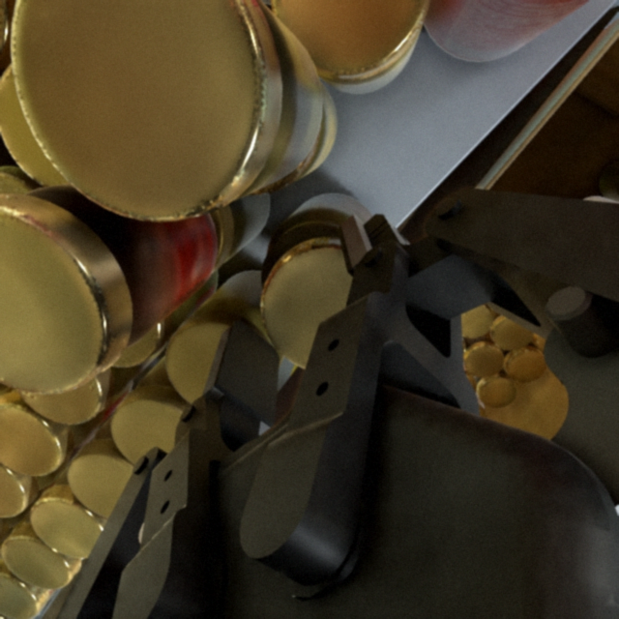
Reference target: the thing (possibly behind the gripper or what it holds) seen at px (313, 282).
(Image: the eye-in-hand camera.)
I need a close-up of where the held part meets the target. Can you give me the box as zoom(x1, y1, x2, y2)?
zoom(210, 130, 460, 380)
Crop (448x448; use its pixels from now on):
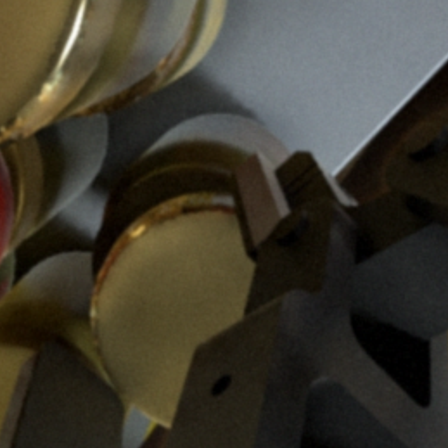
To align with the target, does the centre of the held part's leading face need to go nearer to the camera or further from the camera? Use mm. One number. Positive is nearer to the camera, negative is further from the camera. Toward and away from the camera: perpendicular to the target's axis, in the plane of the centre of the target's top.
+2
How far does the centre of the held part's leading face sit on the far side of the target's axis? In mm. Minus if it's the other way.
+2
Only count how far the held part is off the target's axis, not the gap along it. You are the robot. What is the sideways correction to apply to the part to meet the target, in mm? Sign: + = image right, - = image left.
-9 mm
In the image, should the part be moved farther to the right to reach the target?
No
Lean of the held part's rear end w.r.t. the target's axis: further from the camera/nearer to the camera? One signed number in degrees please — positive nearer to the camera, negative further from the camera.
+3.3
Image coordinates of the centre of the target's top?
[185, 274]
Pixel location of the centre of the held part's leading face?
[215, 312]
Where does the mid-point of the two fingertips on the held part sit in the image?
[172, 304]
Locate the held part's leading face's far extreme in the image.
[176, 412]
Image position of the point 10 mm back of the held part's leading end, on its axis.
[210, 328]
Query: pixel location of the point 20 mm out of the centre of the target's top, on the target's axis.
[170, 307]
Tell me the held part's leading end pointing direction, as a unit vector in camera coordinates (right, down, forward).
[0.15, -0.34, 0.93]
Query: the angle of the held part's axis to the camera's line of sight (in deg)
19.9°
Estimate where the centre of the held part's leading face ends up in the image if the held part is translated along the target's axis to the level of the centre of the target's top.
[220, 295]
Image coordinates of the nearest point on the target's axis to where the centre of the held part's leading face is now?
[178, 289]
